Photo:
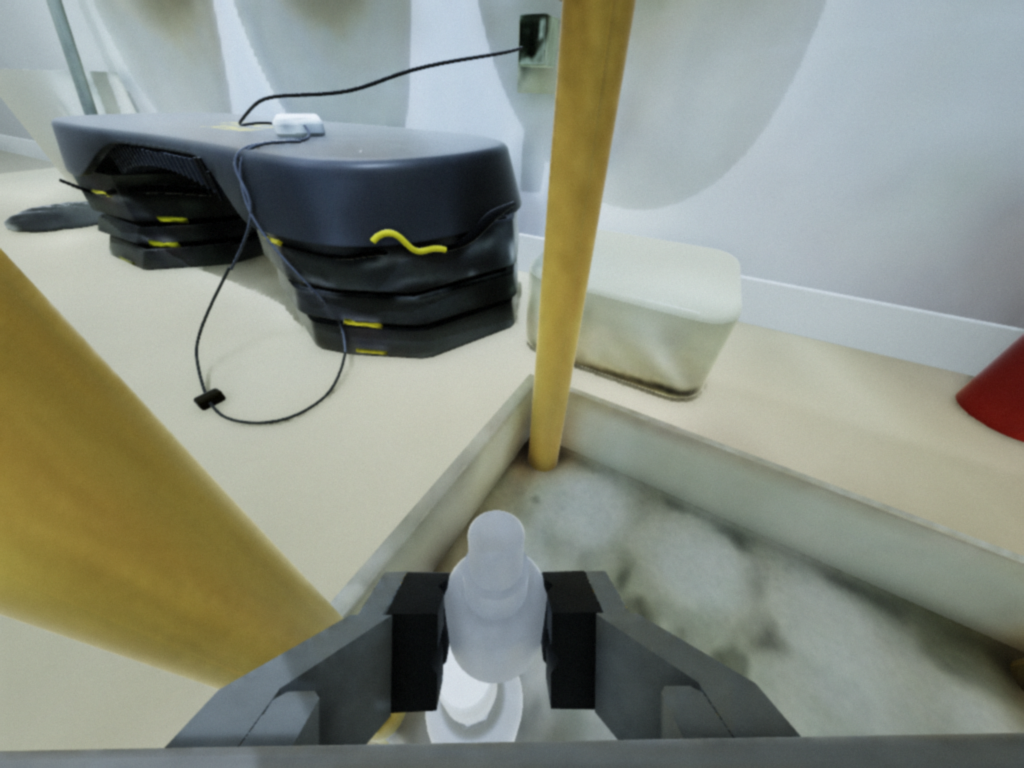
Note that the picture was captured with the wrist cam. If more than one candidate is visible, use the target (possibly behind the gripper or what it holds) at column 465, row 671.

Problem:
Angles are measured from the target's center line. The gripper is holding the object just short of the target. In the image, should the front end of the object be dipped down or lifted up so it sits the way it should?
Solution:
up
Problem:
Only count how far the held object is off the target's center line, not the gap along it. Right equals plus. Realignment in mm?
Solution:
-9.1 mm
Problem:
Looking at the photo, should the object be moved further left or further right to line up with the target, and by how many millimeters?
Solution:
Further left, 9.1 mm
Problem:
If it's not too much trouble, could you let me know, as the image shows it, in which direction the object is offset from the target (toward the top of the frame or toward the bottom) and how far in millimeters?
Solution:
Toward the top of the frame, 3.4 mm
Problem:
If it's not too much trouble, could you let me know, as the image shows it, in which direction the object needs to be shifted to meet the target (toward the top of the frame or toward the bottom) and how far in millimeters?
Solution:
Toward the bottom of the frame, 3.4 mm
